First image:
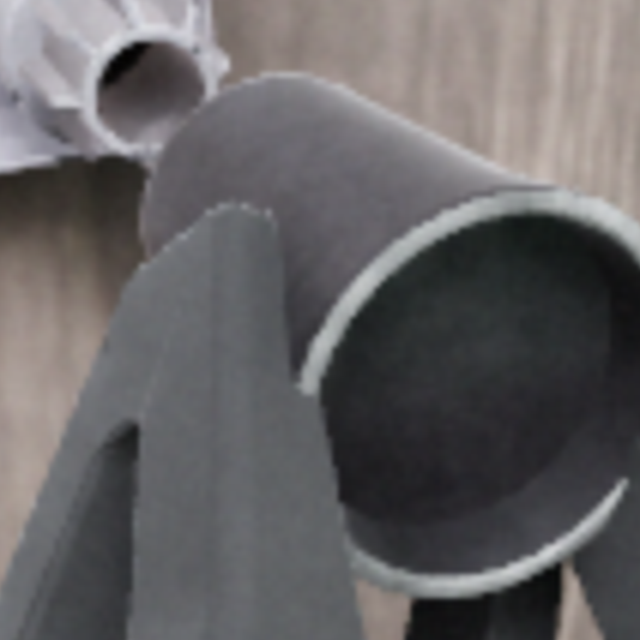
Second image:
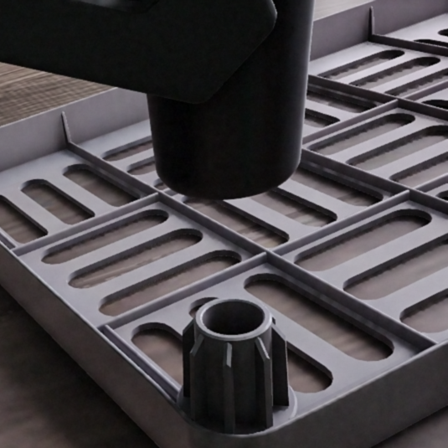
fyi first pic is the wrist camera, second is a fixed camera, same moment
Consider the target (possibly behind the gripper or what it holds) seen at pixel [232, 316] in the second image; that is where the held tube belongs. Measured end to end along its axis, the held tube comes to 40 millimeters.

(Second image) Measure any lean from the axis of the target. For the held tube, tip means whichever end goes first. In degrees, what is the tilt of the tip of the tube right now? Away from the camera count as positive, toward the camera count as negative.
+3°
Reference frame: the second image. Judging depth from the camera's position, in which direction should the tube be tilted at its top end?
Away from the camera's position
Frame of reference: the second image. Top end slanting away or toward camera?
toward
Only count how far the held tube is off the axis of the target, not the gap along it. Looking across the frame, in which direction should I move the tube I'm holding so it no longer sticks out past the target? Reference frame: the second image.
To the right.
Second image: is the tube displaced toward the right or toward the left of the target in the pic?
toward the left
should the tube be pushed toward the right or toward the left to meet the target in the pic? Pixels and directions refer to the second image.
toward the right
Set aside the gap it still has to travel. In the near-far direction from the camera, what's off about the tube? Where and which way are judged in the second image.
It's too near the camera.
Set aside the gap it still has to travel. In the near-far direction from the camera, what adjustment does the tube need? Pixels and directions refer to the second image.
Move it farther from the camera.
